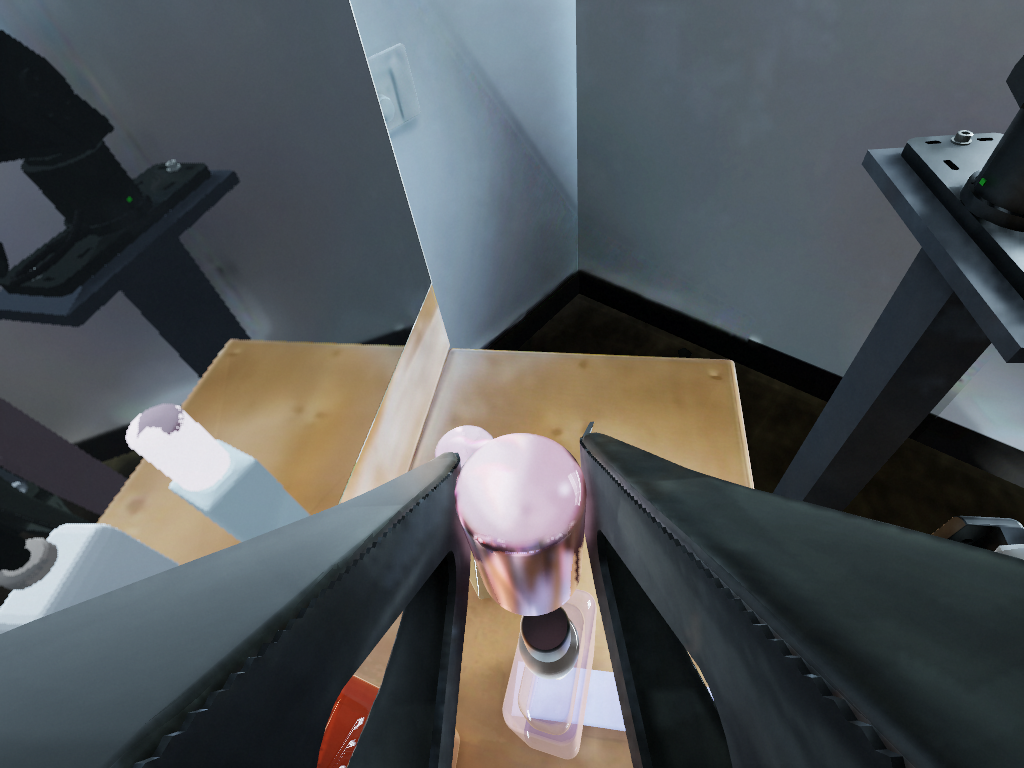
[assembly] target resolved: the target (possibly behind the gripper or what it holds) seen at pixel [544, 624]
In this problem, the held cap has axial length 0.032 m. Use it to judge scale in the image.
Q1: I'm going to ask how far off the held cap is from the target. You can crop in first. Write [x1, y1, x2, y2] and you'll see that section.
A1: [400, 430, 690, 720]
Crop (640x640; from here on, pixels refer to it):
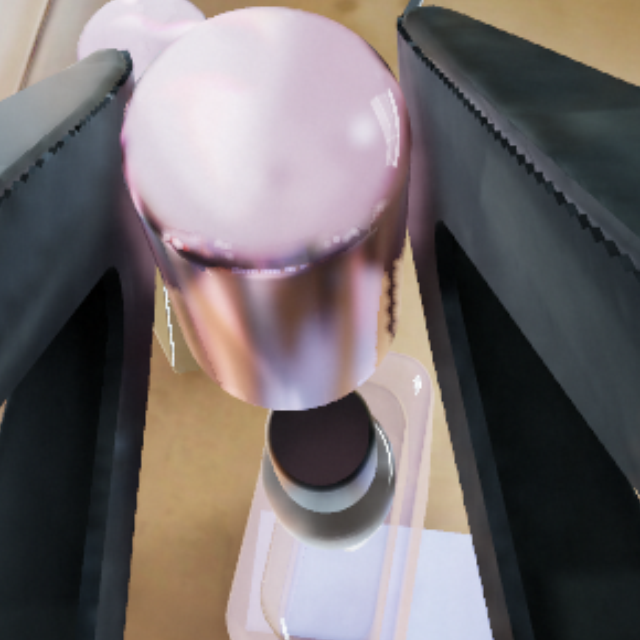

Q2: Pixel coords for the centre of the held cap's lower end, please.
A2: (289, 292)

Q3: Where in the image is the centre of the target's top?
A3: (319, 430)

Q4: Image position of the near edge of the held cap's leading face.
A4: (313, 409)

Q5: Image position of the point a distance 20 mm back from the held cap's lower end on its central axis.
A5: (273, 189)

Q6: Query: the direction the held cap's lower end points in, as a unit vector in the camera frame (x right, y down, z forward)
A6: [0.08, 0.64, 0.76]

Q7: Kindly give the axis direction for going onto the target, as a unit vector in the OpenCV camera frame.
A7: [0.11, 0.65, 0.76]

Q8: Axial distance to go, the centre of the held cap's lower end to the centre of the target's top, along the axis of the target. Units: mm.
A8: Hard to tell when looking along the axis: roughly 23 to 37 mm. A side view would help.

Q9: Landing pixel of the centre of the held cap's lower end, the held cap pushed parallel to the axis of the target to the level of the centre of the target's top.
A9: (312, 400)

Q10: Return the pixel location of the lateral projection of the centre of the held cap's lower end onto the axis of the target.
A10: (298, 327)

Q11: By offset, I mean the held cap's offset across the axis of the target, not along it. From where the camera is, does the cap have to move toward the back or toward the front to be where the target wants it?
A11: front

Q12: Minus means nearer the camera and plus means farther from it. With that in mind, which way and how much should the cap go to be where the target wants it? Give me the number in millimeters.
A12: -3 mm

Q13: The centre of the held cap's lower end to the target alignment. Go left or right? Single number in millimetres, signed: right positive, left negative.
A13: 0

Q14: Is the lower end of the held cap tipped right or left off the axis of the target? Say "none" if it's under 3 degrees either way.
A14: none
